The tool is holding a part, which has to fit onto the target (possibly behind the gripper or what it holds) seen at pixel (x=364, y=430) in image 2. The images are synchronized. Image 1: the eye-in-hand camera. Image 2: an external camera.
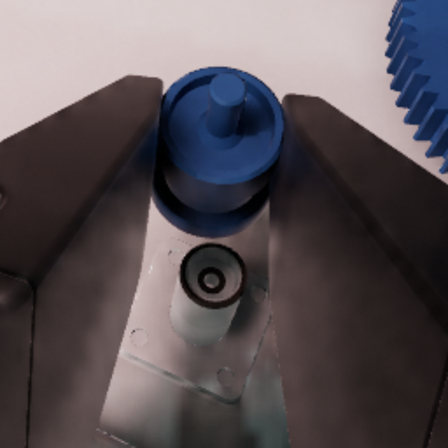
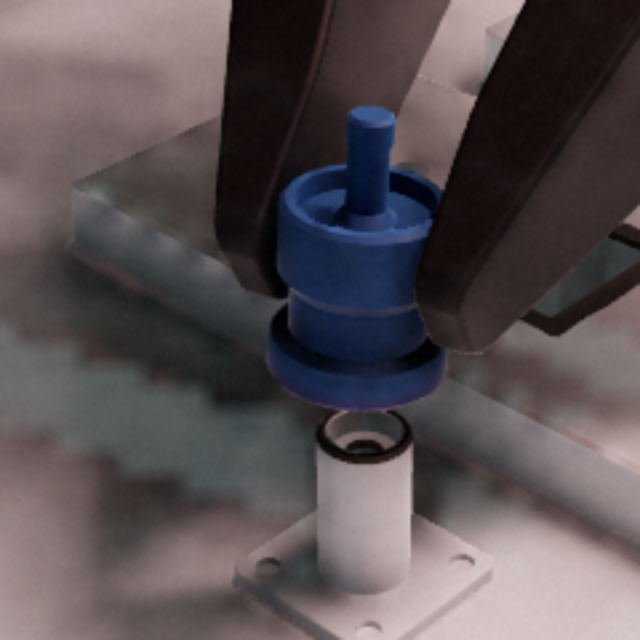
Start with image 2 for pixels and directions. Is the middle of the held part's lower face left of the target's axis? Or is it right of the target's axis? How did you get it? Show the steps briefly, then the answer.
Bottom at (356, 365), target at (364, 430)
Gap along the axis ≈ 11.5 mm
Pushed straight on, it lands at (356, 480)
Its miss has a component of 7.8 px left
Scale that way ≈ 11.79 px/mm
Offset = 7.8 / 11.79 = 0.7 mm
So: Left
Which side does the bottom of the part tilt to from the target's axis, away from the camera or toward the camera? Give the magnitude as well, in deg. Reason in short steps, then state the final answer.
If it were straight, the part would be seen about 56° from end-on
It's seen about 59° from end-on
Its rear end leans 59 - 56 = 3° away from the camera, so its bottom points toward the camera
So: Toward, 3°
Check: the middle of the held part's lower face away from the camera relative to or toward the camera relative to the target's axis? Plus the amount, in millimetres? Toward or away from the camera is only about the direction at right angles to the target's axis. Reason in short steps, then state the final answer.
Image 2: bottom at (356, 365), target at (364, 430)
Image 1: bottom at (209, 179), target at (213, 273)
Let g be the gap along the axis, d the offset away from image 2's camera, and s the offset to the right in image 2
s ≈ -0.7 mm
In image 2 it looks 5.1 mm out along the axis: 0.81 g + 0.59 d = 5.1
In image 1 it looks 9.9 mm out along the axis: 0.38 g - 0.73 d - 0.57 s = 9.9
Solving: g = 11.4 mm, d = -7.1 mm
So: Toward, 7.1 mm
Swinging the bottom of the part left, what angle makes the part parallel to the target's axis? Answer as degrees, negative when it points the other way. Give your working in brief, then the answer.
Bottom at (356, 365)
20 mm back along its center line: (370, 137)
If it were straight, that would be at (355, 143)
The difference has a component of 14.9 px right
At about 13.41 px/mm, that's 14.9 / 13.41 = 1.1 mm
Its rear end leans asin(1.1 / 20) = 3° that way, so its bottom points left
So: -3
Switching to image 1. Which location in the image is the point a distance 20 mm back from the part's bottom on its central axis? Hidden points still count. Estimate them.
(226, 97)
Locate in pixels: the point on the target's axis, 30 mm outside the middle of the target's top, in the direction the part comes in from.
(252, 156)
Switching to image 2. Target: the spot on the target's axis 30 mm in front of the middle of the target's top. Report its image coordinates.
(363, 118)
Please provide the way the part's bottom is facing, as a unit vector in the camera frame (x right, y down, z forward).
[-0.03, 0.87, 0.49]
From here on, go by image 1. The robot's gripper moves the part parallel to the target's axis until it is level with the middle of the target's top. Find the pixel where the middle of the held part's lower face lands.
(199, 220)
